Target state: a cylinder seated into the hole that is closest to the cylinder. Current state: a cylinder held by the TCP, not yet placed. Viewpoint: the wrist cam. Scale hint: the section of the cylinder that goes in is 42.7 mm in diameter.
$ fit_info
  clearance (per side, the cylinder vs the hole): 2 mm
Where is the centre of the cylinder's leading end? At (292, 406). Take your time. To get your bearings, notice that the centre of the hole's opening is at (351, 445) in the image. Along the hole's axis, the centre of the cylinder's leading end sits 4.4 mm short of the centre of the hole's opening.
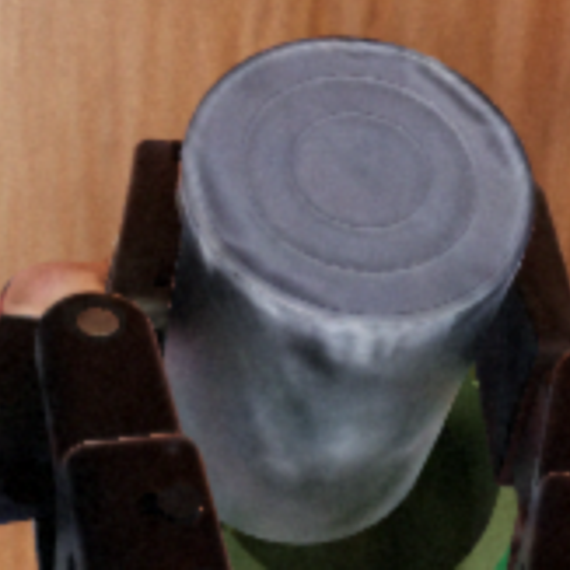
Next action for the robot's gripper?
Move the cylinder 10.4 mm to the right. Then slide it straight in.
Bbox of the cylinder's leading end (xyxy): [153, 286, 430, 543]
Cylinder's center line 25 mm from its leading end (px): (316, 323)
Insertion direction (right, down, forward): [-0.13, 0.62, 0.77]
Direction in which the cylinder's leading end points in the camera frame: [-0.13, 0.64, 0.75]
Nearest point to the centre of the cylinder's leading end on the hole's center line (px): (356, 433)
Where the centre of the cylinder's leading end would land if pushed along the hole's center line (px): (289, 419)
